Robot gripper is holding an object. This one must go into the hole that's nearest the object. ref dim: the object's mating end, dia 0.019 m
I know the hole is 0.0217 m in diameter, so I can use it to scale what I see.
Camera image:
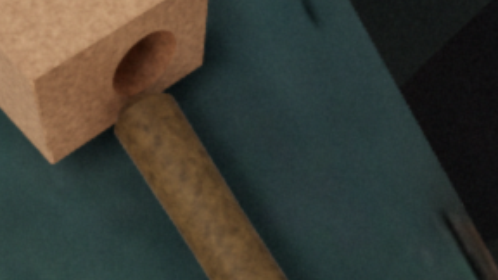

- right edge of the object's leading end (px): [163, 90]
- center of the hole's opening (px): [145, 64]
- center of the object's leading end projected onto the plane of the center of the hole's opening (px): [131, 99]
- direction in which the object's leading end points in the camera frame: [-0.53, -0.82, 0.20]
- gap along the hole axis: 3.5 mm
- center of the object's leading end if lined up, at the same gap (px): [153, 72]
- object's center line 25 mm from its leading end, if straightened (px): [198, 169]
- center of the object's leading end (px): [139, 107]
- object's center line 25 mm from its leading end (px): [185, 180]
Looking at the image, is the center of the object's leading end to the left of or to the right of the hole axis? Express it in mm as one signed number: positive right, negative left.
-9.5
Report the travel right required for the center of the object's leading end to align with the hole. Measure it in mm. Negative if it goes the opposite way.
9.5
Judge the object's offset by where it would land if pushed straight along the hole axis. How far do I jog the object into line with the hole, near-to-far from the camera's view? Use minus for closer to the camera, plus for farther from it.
-8.3 mm
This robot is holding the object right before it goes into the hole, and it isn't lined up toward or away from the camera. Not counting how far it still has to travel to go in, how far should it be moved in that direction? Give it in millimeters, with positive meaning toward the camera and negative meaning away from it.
+8.3 mm
